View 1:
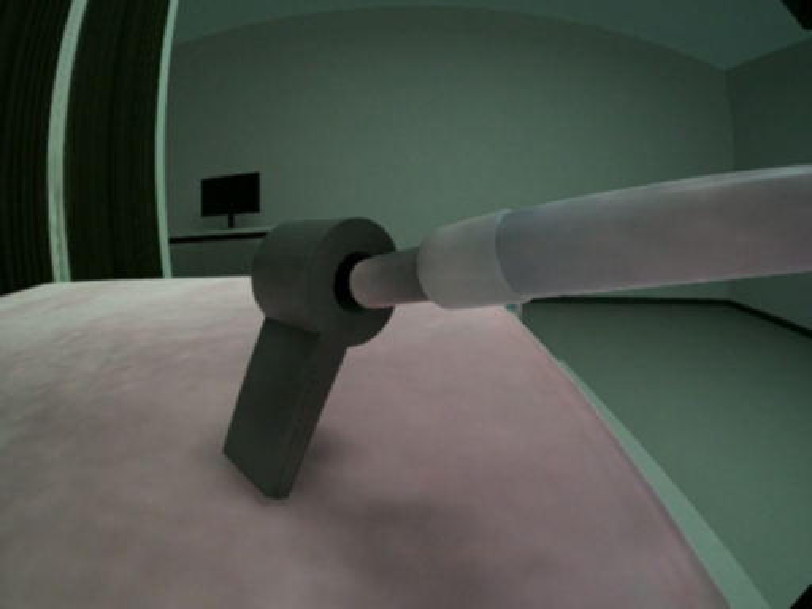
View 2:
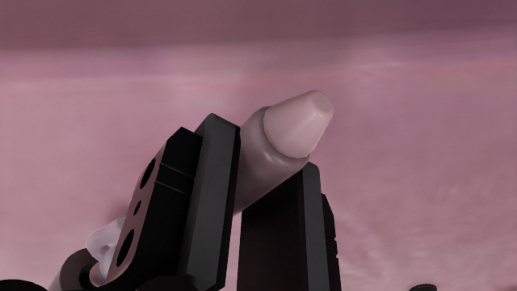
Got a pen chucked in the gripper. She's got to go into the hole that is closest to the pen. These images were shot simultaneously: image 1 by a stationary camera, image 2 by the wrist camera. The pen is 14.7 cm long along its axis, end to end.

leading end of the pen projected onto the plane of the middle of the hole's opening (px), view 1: [355, 283]
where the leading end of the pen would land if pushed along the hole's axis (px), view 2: [98, 279]
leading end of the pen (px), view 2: [101, 275]
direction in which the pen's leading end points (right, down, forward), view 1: [-0.74, 0.08, 0.67]
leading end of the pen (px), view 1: [365, 284]
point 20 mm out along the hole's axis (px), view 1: [430, 294]

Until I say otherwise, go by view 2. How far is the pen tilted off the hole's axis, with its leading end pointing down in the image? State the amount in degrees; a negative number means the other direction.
-13

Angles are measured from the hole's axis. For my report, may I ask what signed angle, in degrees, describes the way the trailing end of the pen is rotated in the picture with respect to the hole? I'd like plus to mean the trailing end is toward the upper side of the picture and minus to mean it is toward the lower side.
-13°

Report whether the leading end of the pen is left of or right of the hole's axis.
right

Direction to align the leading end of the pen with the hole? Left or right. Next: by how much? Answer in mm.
left, 1 mm
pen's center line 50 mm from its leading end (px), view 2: [141, 245]
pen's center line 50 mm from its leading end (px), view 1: [603, 246]
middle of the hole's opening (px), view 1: [358, 283]
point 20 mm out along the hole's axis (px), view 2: [112, 257]
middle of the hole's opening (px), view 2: [96, 278]

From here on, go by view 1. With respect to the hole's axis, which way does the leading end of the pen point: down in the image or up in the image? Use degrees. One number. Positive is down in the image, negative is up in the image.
12

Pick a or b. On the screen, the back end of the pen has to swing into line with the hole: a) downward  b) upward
a
